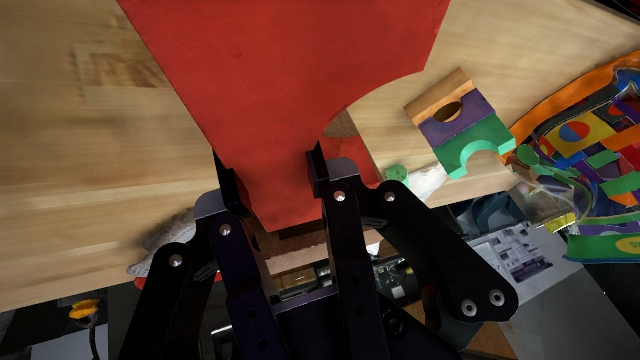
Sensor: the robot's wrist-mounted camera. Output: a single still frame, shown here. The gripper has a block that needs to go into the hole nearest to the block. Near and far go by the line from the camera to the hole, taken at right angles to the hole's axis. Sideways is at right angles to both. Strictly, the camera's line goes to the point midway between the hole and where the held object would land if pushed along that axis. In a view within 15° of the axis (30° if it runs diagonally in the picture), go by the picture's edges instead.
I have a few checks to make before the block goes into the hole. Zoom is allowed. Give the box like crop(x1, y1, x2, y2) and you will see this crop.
crop(220, 0, 550, 330)
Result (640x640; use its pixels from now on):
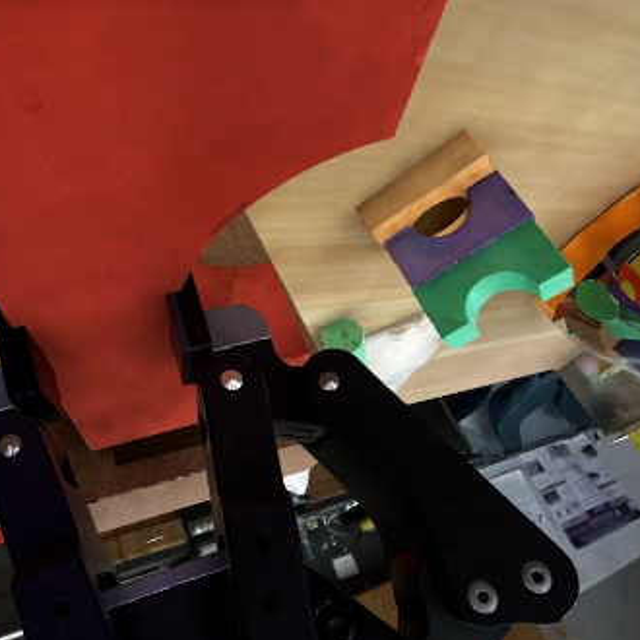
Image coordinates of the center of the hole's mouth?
(196, 396)
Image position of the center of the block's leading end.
(181, 379)
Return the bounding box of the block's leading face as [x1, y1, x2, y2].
[74, 314, 293, 451]
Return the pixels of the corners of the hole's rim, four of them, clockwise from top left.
(89, 372), (261, 340), (298, 420), (116, 466)
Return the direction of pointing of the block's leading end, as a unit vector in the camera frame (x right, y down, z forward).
[0.02, 0.46, 0.89]
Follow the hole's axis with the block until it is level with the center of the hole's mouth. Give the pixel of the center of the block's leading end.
(173, 395)
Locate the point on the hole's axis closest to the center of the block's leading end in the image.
(205, 380)
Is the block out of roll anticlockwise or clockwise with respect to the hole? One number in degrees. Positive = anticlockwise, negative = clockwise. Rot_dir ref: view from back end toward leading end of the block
-4
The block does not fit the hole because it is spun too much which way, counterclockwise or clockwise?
clockwise
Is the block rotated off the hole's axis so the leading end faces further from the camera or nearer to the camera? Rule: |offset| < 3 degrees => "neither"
Further
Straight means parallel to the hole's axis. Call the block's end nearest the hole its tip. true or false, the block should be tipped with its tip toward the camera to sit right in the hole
true
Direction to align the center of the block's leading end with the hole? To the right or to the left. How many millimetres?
Right, 8 mm
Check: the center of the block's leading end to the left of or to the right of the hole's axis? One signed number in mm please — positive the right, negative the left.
-8
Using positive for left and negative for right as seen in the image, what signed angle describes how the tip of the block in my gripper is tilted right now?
-12°
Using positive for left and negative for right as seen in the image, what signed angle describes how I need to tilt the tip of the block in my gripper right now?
12°
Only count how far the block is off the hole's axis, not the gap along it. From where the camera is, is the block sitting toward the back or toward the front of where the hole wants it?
front
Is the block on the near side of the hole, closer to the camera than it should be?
Yes
